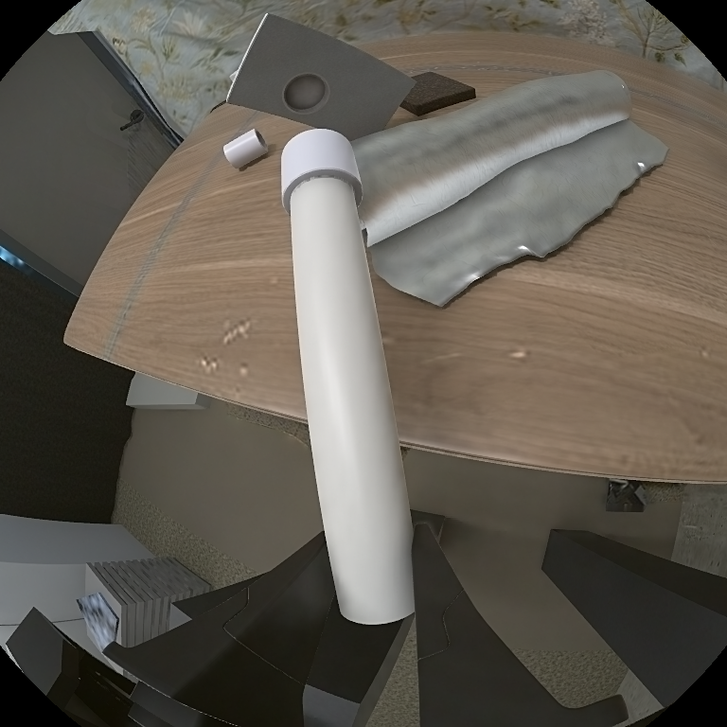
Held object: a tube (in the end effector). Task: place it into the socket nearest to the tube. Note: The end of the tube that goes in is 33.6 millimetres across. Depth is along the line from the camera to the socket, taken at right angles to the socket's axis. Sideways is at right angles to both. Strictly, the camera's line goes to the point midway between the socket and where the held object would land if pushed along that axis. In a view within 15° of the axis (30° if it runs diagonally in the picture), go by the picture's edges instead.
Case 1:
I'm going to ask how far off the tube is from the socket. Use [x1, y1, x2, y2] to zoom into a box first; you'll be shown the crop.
[140, 0, 590, 450]
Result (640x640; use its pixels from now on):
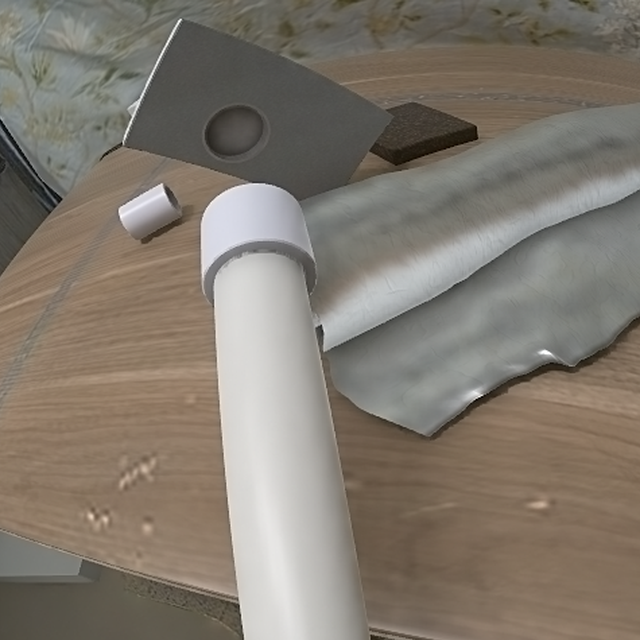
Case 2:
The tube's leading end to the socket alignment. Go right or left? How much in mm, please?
right, 15 mm
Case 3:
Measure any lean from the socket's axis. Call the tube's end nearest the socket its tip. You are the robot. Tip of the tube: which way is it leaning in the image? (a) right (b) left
a
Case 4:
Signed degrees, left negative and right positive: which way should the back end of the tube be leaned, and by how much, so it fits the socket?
+12°
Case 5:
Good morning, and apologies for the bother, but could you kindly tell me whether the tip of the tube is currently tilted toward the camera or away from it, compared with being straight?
Toward
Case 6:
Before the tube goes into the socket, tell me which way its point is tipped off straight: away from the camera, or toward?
Toward
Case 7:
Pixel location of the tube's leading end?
[252, 223]
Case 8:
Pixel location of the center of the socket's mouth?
[236, 133]
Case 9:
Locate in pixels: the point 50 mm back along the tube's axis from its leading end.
[265, 333]
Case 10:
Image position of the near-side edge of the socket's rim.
[220, 109]
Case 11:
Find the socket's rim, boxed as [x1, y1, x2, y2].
[204, 105, 267, 160]
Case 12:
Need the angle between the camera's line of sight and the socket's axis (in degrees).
16°
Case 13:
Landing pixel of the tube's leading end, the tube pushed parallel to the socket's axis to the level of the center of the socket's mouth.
[208, 141]
